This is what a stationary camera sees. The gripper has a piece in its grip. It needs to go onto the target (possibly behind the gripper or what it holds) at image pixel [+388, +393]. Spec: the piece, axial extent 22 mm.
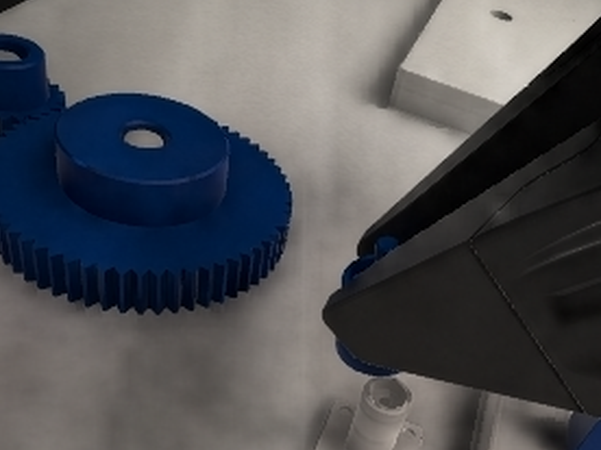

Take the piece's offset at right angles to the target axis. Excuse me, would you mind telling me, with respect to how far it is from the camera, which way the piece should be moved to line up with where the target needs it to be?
Nearer the camera
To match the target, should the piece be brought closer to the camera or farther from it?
Closer
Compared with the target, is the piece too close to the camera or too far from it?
Too far
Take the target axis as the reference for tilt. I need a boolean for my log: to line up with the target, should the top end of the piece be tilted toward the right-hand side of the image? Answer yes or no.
yes
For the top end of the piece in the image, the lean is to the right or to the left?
left
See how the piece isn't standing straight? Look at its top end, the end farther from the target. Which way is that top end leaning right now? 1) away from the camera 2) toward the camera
2
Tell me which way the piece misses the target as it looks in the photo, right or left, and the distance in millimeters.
Left, 4 millimeters
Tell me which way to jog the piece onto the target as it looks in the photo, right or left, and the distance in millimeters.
Right, 4 millimeters
